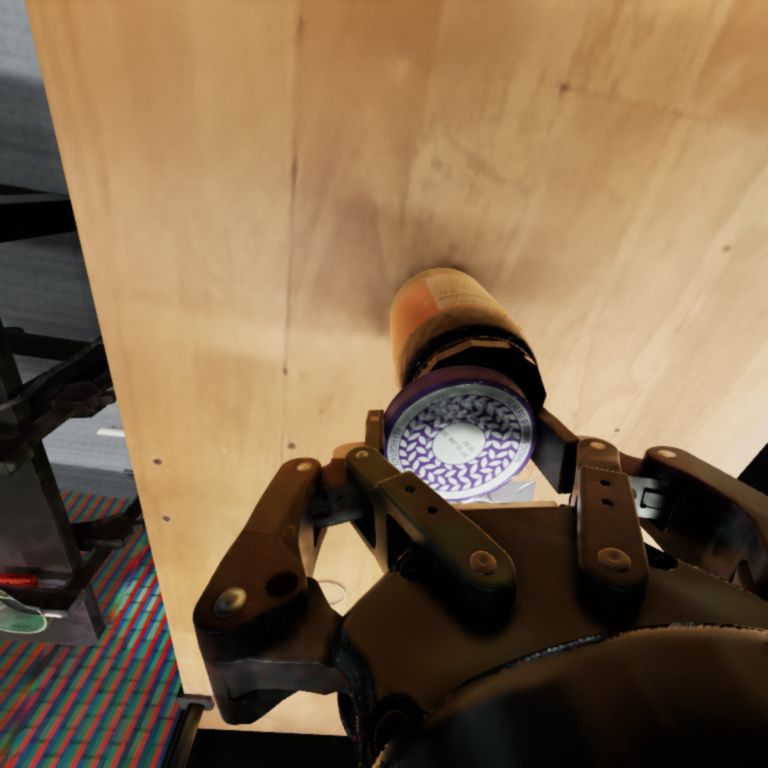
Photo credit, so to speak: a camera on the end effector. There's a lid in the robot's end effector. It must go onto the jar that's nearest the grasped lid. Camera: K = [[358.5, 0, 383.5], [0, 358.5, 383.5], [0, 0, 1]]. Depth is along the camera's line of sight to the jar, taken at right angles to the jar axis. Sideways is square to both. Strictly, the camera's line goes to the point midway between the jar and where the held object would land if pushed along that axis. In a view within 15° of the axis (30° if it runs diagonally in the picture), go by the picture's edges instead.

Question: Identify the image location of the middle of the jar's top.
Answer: (478, 406)

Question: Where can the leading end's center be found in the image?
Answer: (454, 432)

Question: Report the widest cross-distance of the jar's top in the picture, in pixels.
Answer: 136 px

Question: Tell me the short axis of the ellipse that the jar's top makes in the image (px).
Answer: 108 px

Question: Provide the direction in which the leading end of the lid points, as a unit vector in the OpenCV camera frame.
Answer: [-0.03, -0.49, 0.87]

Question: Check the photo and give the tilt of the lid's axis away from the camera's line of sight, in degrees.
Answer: 39 deg

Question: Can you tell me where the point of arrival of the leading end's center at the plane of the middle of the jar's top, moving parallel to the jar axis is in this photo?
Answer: (452, 423)

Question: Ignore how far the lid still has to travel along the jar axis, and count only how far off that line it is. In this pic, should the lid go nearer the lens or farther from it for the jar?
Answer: Nearer

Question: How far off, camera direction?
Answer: 4 mm too far from the camera.

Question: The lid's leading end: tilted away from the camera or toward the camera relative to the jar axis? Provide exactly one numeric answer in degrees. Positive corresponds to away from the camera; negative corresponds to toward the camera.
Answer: -1

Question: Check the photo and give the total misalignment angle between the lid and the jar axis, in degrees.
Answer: 1 deg
